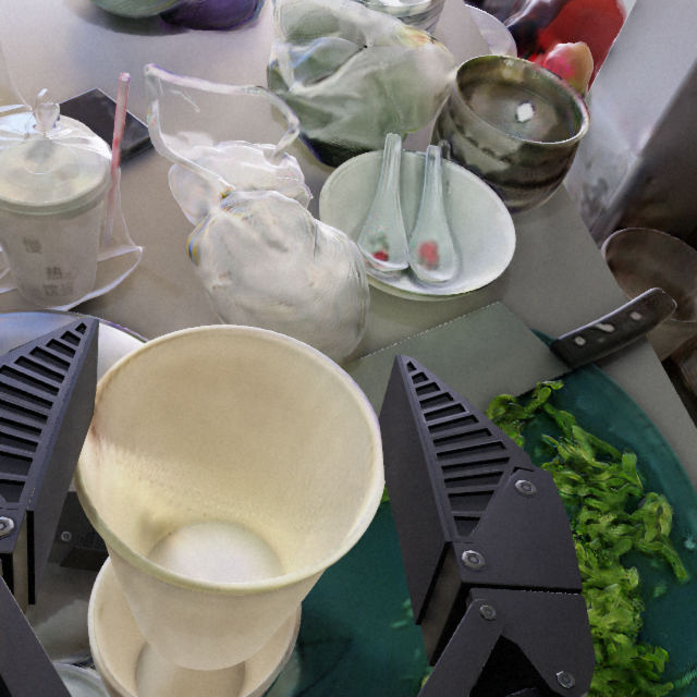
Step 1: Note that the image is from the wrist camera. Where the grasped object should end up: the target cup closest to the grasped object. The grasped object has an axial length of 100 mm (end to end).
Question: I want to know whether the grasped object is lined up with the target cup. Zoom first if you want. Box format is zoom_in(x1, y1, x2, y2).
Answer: zoom_in(0, 267, 430, 697)
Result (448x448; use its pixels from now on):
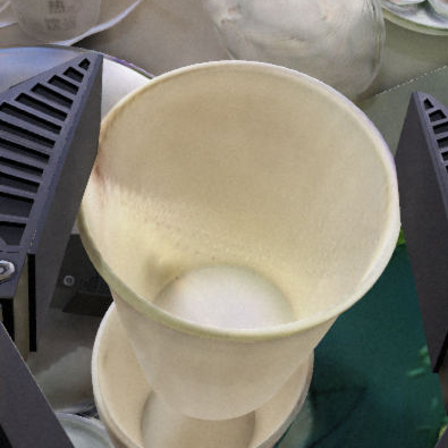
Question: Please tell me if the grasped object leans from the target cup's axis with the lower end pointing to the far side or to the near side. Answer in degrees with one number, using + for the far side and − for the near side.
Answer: -3.1
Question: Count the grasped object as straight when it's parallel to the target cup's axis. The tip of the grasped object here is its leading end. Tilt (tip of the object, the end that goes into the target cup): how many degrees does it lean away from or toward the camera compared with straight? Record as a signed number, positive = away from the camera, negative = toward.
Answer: -3.1°
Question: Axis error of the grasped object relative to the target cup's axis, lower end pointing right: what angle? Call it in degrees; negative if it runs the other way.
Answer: -0.1
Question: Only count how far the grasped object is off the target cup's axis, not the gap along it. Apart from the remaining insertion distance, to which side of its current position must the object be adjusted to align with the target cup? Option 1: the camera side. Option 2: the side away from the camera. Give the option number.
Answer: 2
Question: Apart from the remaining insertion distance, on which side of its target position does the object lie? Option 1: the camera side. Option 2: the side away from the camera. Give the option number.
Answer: 1
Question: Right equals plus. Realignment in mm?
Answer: -3.9 mm
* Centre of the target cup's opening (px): (205, 352)
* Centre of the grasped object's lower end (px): (218, 341)
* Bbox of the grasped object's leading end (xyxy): [138, 270, 295, 421]
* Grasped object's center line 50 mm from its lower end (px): (230, 273)
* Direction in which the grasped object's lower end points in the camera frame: [-0.20, 0.63, 0.75]
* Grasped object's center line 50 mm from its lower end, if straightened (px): (228, 282)
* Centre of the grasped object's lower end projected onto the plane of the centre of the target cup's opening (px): (214, 365)
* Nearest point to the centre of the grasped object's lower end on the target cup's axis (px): (209, 326)
